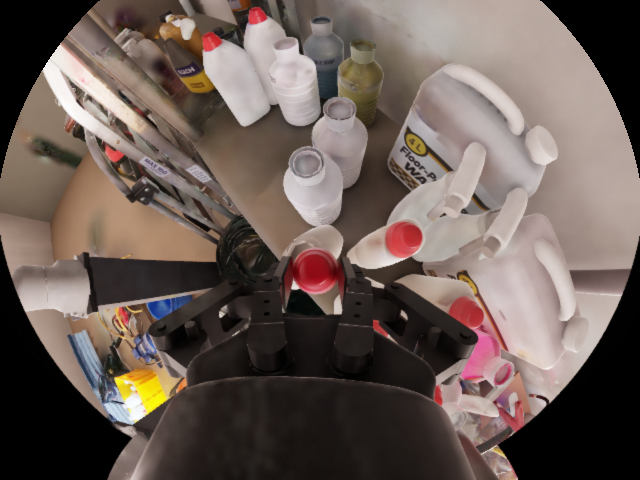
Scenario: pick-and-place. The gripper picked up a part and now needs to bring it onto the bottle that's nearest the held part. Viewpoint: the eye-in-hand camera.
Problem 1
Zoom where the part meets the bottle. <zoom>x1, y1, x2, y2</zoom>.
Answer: <zoom>260, 230, 370, 340</zoom>
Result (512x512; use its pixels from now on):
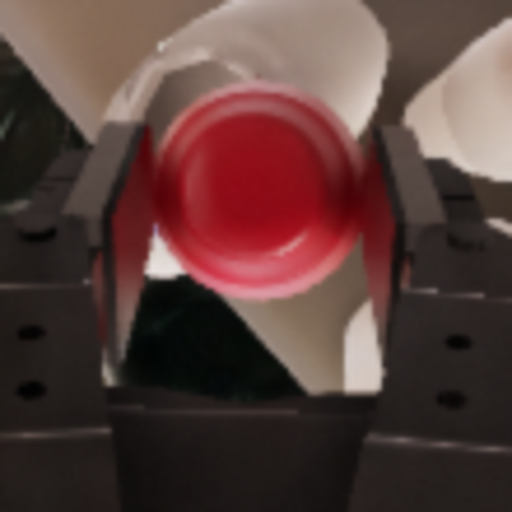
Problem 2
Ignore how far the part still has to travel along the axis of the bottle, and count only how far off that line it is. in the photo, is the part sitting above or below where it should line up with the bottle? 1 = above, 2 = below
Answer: 2
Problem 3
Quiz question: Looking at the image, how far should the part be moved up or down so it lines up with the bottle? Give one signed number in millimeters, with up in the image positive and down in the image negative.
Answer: +12 mm
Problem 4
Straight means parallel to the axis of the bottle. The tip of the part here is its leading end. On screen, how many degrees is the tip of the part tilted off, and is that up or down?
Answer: 3°, down
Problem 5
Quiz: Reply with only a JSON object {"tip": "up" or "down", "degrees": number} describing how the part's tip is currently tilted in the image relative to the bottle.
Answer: {"tip": "down", "degrees": 3}
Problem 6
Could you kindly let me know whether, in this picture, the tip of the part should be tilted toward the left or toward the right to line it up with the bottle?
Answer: The tip should be tilted toward the right.
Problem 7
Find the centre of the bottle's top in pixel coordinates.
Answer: (195, 120)
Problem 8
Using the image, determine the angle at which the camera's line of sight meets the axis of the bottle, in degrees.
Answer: 9
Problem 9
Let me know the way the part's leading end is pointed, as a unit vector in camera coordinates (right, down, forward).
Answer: [0.01, 0.15, 0.99]
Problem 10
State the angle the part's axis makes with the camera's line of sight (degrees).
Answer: 2
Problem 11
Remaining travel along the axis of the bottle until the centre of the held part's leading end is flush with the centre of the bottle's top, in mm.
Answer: Unclear from nearly end-on: about 13 to 34 mm. A look from the side would help.
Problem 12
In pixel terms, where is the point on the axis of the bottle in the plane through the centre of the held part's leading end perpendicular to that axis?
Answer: (169, 115)
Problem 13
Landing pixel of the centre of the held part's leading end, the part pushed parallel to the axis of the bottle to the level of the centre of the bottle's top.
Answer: (272, 184)
